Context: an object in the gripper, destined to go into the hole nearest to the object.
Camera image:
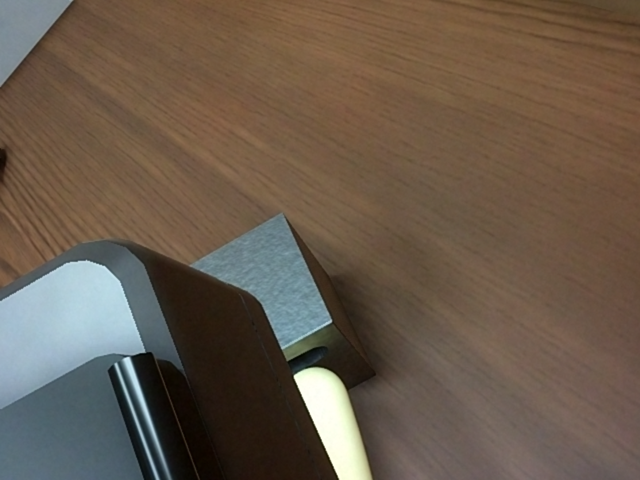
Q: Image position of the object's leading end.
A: [302, 373]
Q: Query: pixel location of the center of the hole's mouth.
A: [294, 365]
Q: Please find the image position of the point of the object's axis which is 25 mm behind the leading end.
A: [324, 441]
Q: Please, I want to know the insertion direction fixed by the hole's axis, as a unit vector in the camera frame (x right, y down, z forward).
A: [-0.35, -0.71, 0.61]
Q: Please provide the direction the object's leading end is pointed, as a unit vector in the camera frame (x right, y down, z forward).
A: [-0.28, -0.62, 0.73]
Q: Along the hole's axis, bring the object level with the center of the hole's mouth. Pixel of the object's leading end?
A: [302, 372]
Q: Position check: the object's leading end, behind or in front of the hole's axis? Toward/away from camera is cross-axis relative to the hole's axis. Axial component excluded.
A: Behind
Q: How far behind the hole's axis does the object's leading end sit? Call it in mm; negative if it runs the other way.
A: 6.4
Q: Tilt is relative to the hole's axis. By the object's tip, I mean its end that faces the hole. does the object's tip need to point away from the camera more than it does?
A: no
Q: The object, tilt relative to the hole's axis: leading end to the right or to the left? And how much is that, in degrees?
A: Right, 2.8°
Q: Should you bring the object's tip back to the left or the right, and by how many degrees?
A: The left, 2.8°
